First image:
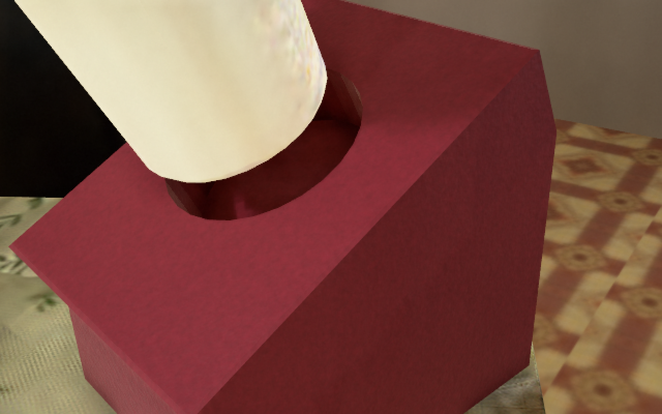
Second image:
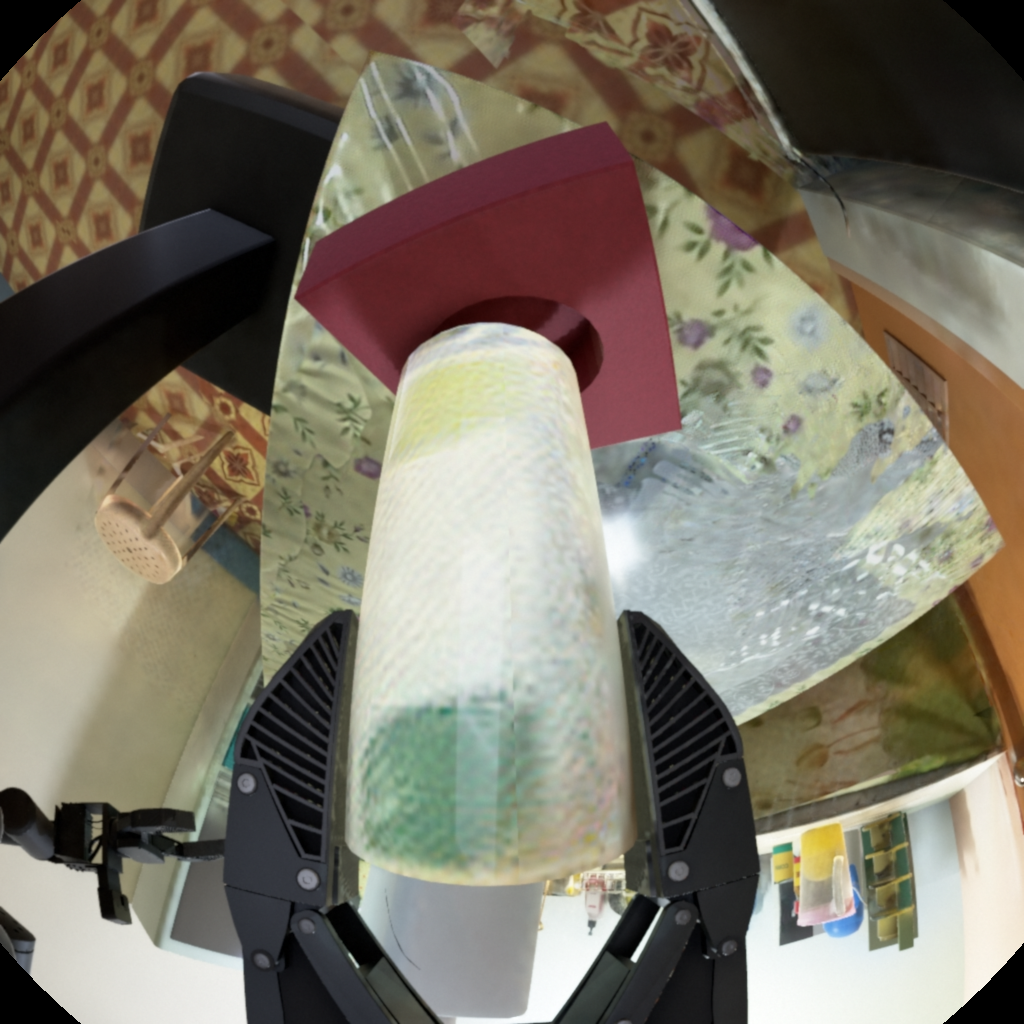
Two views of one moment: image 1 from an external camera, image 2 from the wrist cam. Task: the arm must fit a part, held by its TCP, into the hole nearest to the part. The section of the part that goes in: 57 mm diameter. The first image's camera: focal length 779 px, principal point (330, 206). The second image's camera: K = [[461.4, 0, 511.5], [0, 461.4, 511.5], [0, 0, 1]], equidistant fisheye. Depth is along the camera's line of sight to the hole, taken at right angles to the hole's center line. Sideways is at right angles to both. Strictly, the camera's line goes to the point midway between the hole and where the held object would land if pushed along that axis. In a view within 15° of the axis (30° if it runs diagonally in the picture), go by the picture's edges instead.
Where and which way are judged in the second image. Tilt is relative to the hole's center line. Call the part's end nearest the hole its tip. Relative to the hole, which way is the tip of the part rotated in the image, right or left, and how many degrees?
Right, 1.9 degrees
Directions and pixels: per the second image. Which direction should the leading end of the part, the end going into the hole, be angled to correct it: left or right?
left
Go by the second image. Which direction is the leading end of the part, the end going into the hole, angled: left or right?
right
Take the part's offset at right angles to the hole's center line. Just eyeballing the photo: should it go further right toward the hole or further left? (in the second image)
It should go further right.
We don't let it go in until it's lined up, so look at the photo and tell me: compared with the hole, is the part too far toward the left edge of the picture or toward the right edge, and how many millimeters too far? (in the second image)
Toward the left edge, 8 mm
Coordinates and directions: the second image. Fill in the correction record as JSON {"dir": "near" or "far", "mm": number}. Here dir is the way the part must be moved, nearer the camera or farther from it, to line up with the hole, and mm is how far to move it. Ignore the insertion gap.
{"dir": "near", "mm": 3}
